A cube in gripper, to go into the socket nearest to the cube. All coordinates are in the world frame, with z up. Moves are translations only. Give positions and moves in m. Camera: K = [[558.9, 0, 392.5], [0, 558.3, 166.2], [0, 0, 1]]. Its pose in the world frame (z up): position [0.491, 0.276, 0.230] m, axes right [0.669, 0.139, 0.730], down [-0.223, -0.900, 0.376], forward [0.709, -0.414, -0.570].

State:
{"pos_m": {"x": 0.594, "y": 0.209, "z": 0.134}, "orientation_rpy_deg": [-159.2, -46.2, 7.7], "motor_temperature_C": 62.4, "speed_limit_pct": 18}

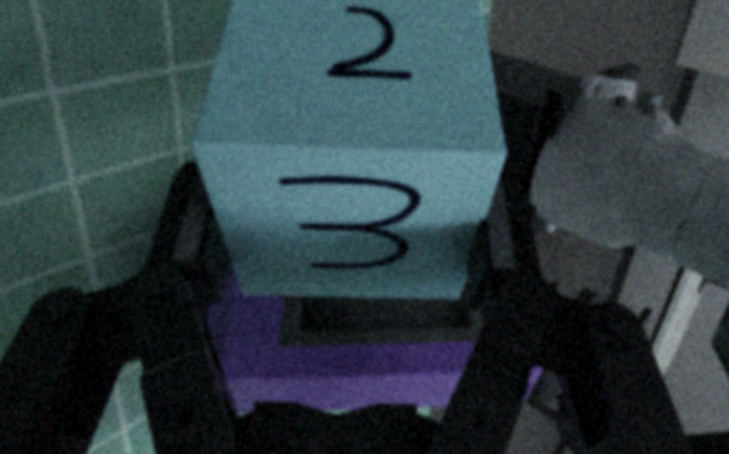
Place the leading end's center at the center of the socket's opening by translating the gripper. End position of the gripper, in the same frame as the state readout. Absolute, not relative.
{"x": 0.627, "y": 0.171, "z": 0.122}
